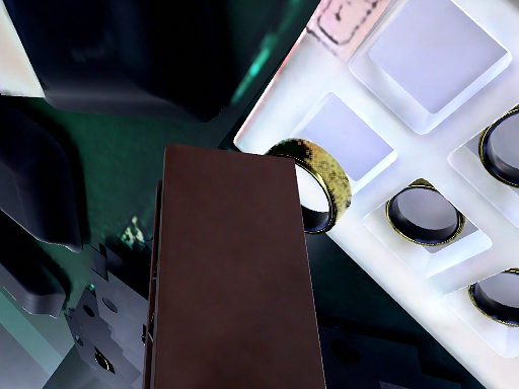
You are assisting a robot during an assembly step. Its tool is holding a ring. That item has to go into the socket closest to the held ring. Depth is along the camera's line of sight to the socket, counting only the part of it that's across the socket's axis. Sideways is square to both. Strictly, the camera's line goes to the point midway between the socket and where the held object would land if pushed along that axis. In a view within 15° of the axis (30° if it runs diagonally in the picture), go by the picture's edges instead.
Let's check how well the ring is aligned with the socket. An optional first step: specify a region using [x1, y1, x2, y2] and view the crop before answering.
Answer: [219, 0, 519, 300]
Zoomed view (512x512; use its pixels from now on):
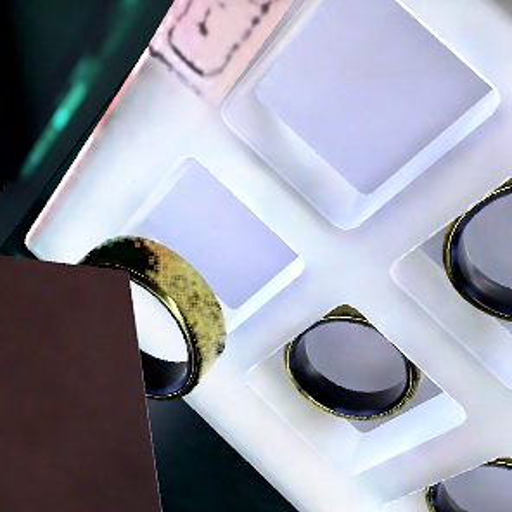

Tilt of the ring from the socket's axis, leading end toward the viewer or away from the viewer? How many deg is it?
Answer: 9° toward

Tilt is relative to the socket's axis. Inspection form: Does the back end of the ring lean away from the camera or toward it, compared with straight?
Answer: The back end leans 9° away from the camera.

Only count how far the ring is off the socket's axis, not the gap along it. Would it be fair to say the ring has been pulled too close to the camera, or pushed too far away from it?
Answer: pulled

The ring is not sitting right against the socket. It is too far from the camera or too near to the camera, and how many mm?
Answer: Too near to the camera, by 9.2 mm.

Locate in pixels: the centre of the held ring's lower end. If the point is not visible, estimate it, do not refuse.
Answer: (153, 306)

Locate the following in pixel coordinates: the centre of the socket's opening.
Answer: (199, 256)

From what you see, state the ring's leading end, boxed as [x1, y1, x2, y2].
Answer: [88, 233, 228, 372]

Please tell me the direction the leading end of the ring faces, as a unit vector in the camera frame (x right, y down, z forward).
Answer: [0.61, -0.57, 0.55]

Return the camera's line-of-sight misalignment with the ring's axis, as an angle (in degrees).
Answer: 50

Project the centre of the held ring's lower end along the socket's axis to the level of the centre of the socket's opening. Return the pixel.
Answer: (231, 225)
